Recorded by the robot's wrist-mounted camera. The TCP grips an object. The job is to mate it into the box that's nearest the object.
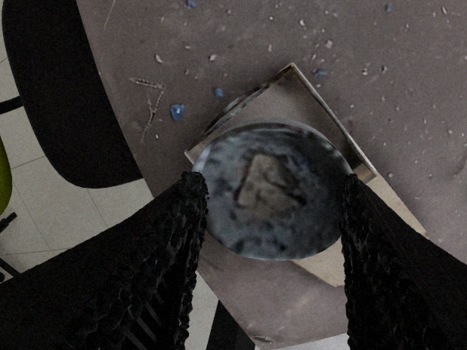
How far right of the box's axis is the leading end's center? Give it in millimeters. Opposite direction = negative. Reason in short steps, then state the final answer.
Leading end at (272, 183), box at (282, 167)
Gap along the axis ≈ 8.3 mm
Pushed straight in, it lands at (273, 173)
Its miss has a component of 7.8 px left
Scale that way ≈ 2.76 px/mm
Offset = 7.8 / 2.76 = 2.8 mm
So: -2.8

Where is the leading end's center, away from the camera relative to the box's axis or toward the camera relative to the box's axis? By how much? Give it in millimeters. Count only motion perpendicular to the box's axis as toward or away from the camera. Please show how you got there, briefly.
Leading end at (272, 183), box at (282, 167)
Gap along the axis ≈ 8.3 mm
Pushed straight in, it lands at (273, 173)
Its miss has a component of 6.4 px away from the camera
Scale that way ≈ 2.5 px/mm
Offset = 6.4 / 2.5 = 2.6 mm
So: 2.6 mm away

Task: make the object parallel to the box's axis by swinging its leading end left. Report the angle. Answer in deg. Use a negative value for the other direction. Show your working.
Leading end at (272, 183)
10 mm back along its center line: (271, 197)
If it were straight, that would be at (271, 197)
The difference has a component of 0.4 px right
At about 3.2 px/mm, that's 0.4 / 3.2 = 0.1 mm
Its tail end leans asin(0.1 / 10) = 1° that way, so its leading end points left
So: -1

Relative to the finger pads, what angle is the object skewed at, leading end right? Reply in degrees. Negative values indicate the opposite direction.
0
